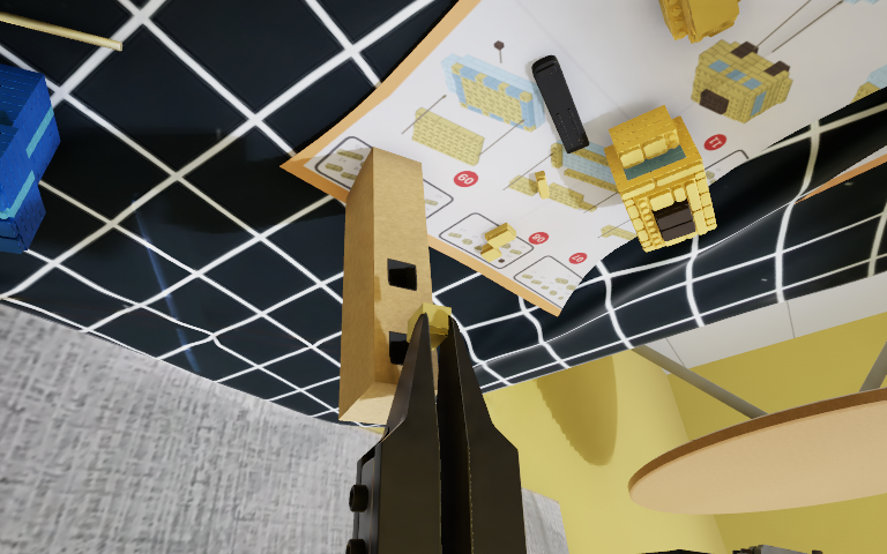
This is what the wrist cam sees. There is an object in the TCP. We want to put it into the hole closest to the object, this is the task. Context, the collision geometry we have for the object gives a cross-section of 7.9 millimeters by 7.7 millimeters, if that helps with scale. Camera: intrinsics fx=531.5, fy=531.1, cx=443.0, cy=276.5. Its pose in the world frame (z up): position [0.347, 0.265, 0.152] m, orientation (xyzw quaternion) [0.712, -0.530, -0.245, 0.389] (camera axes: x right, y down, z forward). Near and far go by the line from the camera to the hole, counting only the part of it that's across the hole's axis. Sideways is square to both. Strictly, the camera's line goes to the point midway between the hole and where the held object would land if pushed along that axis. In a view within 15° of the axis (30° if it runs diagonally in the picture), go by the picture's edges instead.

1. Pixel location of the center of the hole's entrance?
(405, 349)
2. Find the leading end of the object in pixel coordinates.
(420, 336)
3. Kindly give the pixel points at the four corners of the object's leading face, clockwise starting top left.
(407, 320), (433, 325), (433, 352), (406, 347)
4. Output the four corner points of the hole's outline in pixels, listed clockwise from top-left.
(390, 332), (419, 337), (421, 366), (391, 362)
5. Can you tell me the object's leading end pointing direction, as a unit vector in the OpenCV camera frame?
[-0.40, 0.47, 0.79]
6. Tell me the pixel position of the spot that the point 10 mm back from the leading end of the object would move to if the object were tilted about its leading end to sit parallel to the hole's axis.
(437, 318)
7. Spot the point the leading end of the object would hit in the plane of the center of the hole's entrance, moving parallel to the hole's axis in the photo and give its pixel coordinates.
(407, 350)
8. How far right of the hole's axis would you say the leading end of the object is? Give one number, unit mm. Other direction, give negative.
+0.5
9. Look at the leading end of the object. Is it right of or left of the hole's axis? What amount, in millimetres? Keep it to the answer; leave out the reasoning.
Right, 0.5 mm
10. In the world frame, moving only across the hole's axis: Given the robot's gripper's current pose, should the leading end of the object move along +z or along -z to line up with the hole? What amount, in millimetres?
-z, 0.1 mm
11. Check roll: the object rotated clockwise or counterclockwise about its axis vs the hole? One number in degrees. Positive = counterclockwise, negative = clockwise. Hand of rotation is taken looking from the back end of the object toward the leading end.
-2
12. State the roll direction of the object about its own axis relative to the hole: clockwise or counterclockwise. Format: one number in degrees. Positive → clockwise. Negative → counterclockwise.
+2
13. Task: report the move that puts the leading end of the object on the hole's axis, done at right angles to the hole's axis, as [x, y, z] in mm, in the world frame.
[0.1, 0.5, -0.1]
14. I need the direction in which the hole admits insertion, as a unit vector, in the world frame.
[-0.99, 0.16, 0.00]
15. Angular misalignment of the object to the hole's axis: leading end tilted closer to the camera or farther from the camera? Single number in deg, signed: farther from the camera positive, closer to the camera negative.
+7
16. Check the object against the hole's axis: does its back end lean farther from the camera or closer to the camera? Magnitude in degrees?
Closer, 7 degrees
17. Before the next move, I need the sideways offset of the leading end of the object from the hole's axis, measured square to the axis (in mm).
0.6 mm
